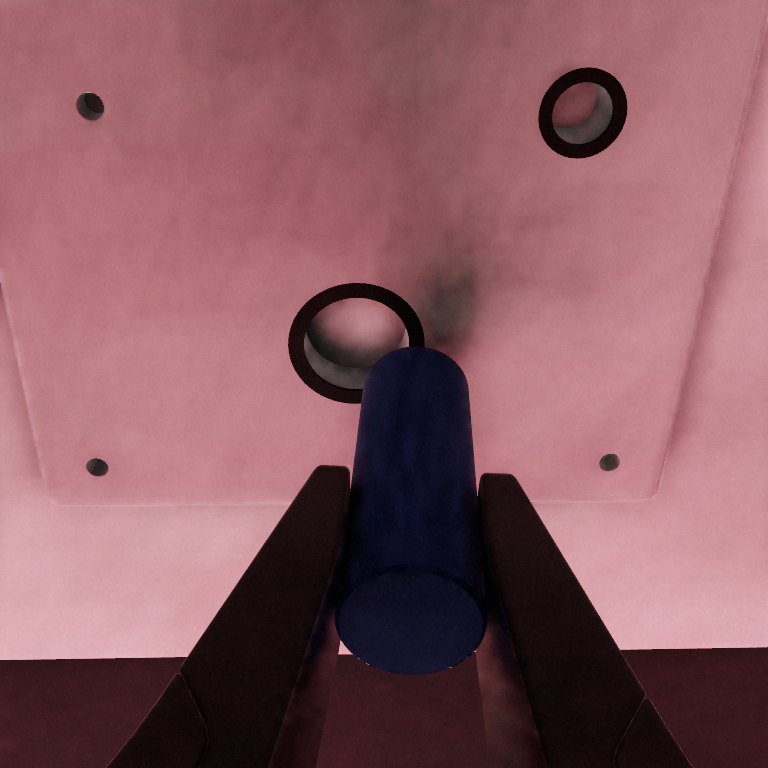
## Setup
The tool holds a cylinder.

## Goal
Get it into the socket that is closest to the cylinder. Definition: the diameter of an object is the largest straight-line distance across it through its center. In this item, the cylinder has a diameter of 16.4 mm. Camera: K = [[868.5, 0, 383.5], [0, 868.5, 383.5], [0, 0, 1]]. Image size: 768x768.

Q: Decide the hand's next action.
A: Tilt the cylinder's back end 5° right, pivoting on its leading end. Move the cylinder 8.7 mm left and 4.0 mm to the near side. Then push it straight in.
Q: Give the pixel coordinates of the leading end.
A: (415, 391)
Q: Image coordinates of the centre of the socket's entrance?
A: (356, 345)
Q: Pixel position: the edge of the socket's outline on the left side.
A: (303, 350)
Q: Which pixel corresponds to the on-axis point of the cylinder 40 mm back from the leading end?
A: (411, 568)
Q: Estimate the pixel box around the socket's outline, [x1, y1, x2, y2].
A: [304, 297, 409, 390]
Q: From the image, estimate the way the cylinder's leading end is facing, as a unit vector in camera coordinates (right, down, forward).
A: [0.04, -0.50, 0.86]
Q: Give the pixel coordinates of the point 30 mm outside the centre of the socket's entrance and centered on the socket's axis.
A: (360, 451)
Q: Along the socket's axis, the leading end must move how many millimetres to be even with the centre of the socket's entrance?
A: 9.5 mm
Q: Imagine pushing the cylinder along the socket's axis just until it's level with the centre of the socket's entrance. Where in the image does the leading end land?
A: (411, 362)
